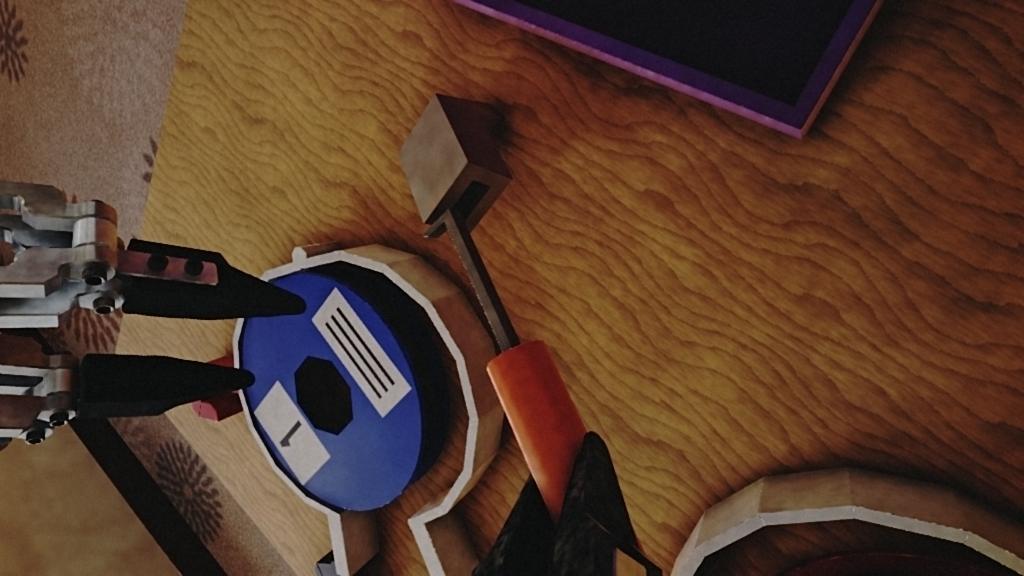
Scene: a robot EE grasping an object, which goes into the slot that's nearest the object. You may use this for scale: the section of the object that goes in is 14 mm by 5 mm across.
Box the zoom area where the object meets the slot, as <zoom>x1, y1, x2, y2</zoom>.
<zoom>300, 100, 570, 370</zoom>
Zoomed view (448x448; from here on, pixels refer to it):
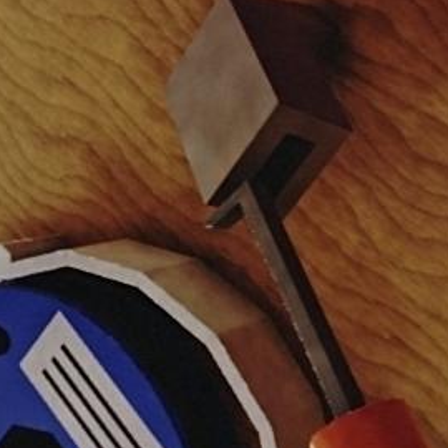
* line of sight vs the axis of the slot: 46°
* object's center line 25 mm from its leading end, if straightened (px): (270, 298)
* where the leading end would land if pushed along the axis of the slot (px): (225, 183)
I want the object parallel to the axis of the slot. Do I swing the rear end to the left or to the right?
left
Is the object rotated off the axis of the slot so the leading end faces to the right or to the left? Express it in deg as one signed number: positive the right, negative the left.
-2
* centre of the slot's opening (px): (279, 169)
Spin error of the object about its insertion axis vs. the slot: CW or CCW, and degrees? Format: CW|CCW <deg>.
CW 6
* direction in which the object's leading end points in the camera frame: [-0.41, -0.85, 0.33]
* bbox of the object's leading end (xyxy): [200, 178, 264, 224]
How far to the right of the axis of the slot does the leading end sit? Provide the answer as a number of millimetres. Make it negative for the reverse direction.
-11.0
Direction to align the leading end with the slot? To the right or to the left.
right
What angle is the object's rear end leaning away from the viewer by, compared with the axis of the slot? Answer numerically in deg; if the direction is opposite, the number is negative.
15
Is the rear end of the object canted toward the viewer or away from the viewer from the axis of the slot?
away
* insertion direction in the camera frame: [-0.34, -0.75, 0.56]
